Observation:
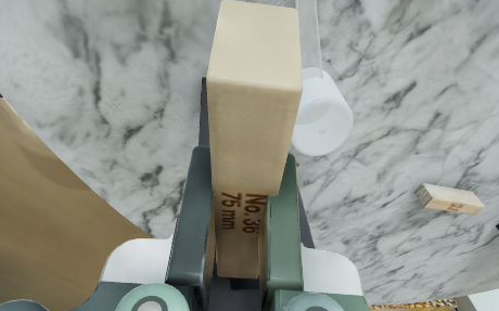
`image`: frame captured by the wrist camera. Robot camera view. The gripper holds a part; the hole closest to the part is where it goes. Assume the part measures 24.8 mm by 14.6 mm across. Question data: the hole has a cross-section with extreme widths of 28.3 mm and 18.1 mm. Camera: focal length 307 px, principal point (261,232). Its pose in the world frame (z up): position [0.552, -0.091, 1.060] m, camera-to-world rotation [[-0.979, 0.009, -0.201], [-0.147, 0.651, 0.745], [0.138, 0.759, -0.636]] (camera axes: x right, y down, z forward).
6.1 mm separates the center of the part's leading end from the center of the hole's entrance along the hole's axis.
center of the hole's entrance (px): (252,257)
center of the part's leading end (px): (239,247)
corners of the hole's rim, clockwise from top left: (228,230), (270,229), (280,288), (230,290)
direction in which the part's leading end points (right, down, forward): [-0.10, 0.51, 0.85]
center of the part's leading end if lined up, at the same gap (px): (253,247)
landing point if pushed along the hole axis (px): (239,257)
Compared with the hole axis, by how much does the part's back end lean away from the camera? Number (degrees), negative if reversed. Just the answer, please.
-10
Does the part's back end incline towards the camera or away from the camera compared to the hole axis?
towards
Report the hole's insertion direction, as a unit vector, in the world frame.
[-0.05, 1.00, 0.00]
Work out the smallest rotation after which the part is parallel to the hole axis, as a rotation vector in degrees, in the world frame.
[10, 1, -1]
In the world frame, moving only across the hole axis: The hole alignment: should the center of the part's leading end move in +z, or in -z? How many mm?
0.4 mm +z
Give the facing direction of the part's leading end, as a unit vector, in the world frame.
[-0.07, 0.98, -0.17]
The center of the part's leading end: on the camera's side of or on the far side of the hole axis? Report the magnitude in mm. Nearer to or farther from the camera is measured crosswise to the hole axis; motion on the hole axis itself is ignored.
0.6 mm to the camera's side
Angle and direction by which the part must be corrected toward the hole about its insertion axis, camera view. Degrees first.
6° counterclockwise
